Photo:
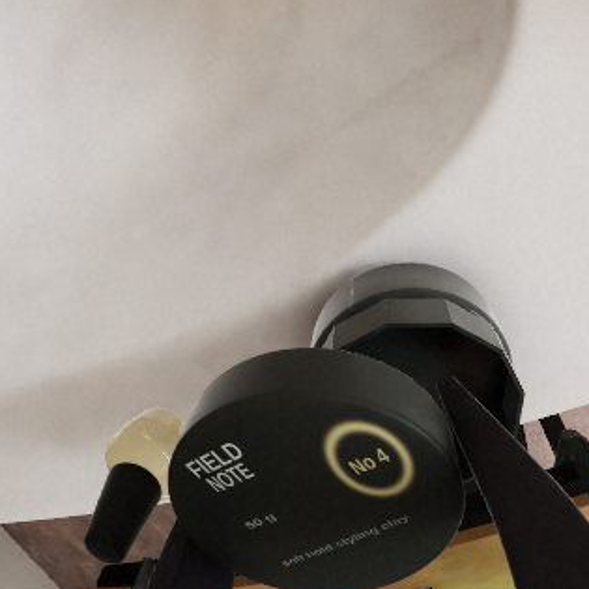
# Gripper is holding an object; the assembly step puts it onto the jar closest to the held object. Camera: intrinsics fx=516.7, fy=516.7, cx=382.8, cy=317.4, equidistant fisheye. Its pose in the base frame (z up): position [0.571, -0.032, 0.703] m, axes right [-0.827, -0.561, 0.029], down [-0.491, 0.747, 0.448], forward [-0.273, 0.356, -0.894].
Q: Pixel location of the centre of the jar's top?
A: [415, 421]
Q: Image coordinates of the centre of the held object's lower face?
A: [318, 462]
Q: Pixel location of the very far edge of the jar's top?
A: [410, 497]
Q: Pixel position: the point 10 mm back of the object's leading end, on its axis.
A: [316, 488]
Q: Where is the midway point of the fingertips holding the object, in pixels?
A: [328, 437]
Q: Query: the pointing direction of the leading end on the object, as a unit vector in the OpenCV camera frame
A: [-0.03, -0.45, 0.89]
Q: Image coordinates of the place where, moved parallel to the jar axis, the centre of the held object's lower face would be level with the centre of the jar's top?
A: [322, 424]
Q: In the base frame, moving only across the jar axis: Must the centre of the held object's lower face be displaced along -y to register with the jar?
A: yes
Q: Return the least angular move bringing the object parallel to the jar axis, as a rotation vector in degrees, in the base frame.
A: [0, 0, 0]
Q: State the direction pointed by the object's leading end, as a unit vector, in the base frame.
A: [0.00, 0.00, -1.00]
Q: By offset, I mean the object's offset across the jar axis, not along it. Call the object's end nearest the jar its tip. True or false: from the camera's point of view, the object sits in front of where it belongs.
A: False
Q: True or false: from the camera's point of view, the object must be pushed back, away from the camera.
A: False
